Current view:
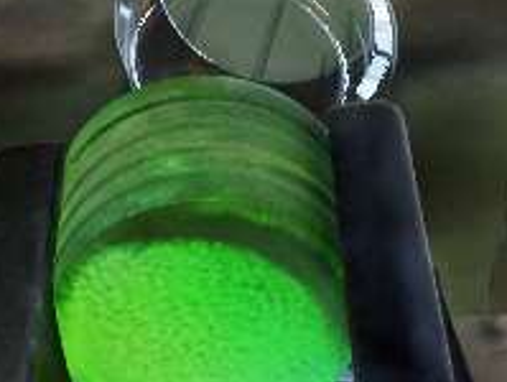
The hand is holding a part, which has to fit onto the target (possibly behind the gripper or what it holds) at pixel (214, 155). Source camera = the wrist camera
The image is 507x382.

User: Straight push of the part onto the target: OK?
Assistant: Not yet. Swing the part's tail end 11 degrees to the left and 4 degrees away from the viewer, pivoting on its leading end. Then guide it straight on.
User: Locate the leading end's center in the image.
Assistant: (203, 192)
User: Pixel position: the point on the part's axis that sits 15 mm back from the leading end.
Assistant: (204, 309)
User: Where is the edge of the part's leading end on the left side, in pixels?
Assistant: (62, 163)
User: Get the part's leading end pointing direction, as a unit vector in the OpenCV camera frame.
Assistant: [-0.02, -0.44, 0.90]
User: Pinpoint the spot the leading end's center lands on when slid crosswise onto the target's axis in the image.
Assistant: (203, 190)
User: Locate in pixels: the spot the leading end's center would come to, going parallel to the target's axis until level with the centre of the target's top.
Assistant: (215, 158)
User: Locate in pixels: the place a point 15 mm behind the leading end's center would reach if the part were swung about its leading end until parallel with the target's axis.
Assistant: (166, 308)
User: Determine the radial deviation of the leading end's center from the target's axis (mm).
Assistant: 0 mm
